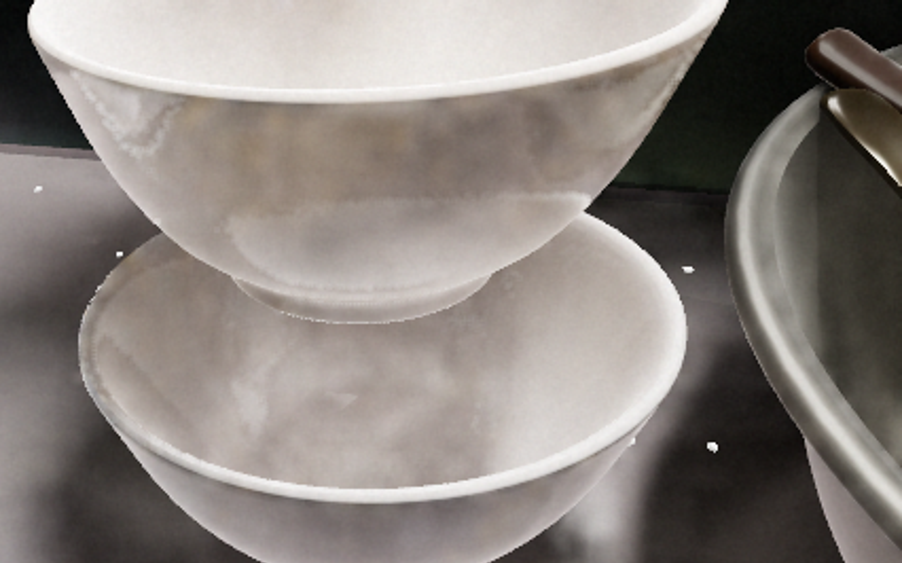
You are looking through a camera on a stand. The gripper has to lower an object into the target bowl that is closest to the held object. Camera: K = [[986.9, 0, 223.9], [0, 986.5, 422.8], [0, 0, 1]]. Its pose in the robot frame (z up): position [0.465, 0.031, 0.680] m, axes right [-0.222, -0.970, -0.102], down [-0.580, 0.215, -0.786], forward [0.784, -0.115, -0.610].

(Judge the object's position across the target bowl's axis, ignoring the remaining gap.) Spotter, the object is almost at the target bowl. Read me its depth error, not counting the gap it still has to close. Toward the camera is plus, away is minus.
-12.5 mm

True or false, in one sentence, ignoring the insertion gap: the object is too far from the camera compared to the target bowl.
True, it is too far from the camera.

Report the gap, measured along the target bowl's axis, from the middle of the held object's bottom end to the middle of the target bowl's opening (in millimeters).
2.7 mm

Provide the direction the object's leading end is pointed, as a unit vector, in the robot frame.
[0.00, 0.03, -1.00]

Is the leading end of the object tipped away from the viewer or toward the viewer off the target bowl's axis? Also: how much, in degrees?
0°

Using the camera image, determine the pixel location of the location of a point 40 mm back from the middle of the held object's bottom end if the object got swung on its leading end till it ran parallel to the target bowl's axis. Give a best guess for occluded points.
(355, 57)

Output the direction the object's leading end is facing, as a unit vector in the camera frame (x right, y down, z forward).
[0.07, 0.79, 0.61]

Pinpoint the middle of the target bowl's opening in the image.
(368, 299)

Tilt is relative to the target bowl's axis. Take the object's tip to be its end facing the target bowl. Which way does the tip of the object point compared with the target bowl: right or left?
Left

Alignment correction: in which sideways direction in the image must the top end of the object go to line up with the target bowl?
Left

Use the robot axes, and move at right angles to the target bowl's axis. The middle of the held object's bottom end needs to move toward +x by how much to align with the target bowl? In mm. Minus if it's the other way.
-12.3

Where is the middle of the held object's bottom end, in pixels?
(359, 256)

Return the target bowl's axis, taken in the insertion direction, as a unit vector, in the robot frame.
[0.00, 0.00, -1.00]

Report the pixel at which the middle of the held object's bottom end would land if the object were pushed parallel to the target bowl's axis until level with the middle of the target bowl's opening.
(359, 268)

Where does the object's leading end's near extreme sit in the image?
(360, 328)

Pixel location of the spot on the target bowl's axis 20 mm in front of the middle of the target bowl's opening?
(366, 205)

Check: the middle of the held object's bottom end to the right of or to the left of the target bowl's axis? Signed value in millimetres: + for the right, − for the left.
-1.6

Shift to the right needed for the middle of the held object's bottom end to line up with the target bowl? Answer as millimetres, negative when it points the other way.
1.6

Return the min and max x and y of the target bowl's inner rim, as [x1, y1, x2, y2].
[90, 180, 672, 486]

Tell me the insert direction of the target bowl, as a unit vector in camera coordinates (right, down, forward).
[0.10, 0.79, 0.61]
